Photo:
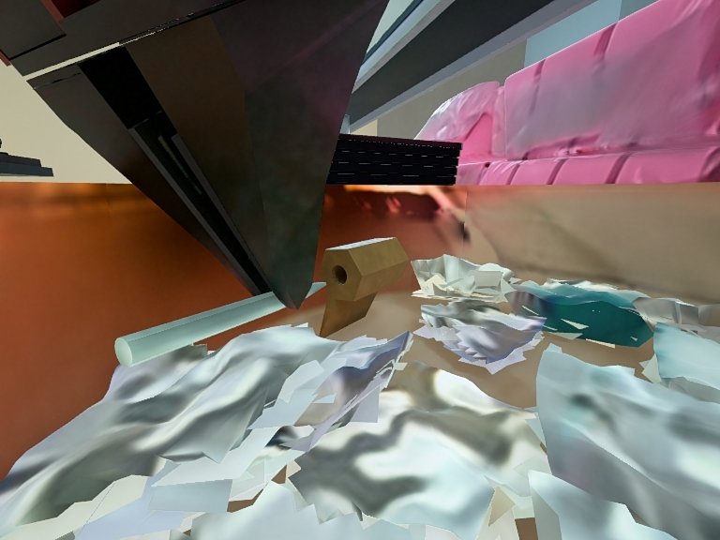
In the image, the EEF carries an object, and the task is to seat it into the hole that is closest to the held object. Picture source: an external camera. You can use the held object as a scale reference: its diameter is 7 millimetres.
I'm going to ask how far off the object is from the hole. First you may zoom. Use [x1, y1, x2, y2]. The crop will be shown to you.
[280, 230, 380, 330]
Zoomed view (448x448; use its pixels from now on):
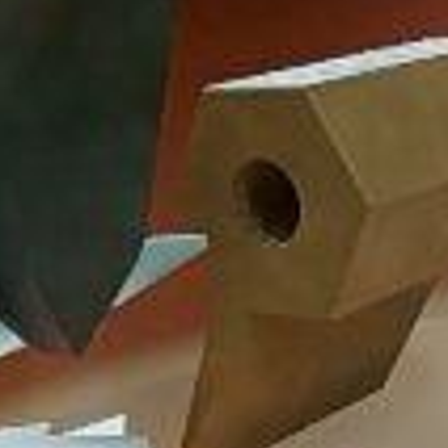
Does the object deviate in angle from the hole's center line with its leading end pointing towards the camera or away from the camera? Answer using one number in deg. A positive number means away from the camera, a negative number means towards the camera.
10
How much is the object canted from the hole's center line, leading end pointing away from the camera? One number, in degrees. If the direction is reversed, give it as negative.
10
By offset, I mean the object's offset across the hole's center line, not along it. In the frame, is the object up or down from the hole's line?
It's down from the line in the frame.
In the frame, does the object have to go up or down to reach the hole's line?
It has to go up in the frame.
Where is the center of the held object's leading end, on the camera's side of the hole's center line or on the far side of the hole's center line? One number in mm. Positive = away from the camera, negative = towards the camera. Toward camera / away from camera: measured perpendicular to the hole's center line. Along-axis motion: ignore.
0
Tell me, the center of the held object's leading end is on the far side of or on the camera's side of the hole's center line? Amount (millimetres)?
0 mm
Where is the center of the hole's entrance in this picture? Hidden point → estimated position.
[264, 203]
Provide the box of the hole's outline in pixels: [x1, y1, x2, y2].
[230, 159, 299, 246]
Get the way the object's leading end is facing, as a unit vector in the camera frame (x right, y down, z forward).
[0.47, -0.16, 0.87]
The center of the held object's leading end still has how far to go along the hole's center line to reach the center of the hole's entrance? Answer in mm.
10 mm
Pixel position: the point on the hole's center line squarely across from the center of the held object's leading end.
[194, 225]
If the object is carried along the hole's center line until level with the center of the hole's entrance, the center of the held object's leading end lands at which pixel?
[271, 218]
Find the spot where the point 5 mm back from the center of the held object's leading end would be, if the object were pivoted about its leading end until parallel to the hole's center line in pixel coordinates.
[163, 254]
